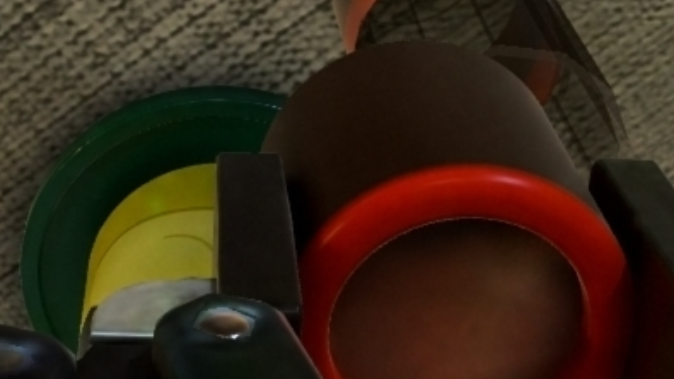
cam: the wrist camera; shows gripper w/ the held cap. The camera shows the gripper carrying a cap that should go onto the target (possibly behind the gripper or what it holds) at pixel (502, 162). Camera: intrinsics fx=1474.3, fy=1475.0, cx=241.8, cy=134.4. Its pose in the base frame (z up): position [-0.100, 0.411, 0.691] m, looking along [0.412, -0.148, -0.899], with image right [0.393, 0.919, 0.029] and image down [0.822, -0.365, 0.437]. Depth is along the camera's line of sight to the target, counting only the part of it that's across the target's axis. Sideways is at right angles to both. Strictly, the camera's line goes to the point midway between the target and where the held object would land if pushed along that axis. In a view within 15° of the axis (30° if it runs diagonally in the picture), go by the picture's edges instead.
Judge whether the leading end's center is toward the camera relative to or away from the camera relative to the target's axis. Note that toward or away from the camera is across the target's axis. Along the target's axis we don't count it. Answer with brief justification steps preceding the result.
Leading end at [406, 181], target at [502, 162]
Gap along the axis ≈ 5.2 mm
Pushed straight on, it lands at [401, 162]
Its miss has a component of 31.8 px toward the camera
Scale that way ≈ 6.76 px/mm
Offset = 31.8 / 6.76 = 4.7 mm
Answer: toward

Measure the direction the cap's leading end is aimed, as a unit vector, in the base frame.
[0.02, 0.00, -1.00]

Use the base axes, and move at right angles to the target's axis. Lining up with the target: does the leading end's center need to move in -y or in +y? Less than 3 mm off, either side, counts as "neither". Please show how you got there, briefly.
Move right ≈ 12.3 mm, along [0.05, 1.00, 0.00]
Move away from the camera ≈ 4.7 mm, along [1.00, -0.05, 0.00]
y: 12.3 × 1.0 + 4.7 × -0.05 = 12.1 mm
Answer: +y

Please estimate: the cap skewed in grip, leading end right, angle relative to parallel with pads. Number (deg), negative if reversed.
1

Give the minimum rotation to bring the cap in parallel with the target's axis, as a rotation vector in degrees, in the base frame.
[0, 1, 0]

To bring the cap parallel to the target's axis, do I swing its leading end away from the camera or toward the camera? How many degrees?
toward, 1°

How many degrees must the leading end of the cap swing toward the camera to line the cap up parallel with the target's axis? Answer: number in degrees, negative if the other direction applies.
1

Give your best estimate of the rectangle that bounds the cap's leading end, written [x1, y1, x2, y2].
[255, 38, 556, 312]

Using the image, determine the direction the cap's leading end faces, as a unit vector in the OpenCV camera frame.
[-0.02, -0.42, 0.91]

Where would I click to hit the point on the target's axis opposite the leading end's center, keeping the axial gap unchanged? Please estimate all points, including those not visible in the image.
[509, 181]
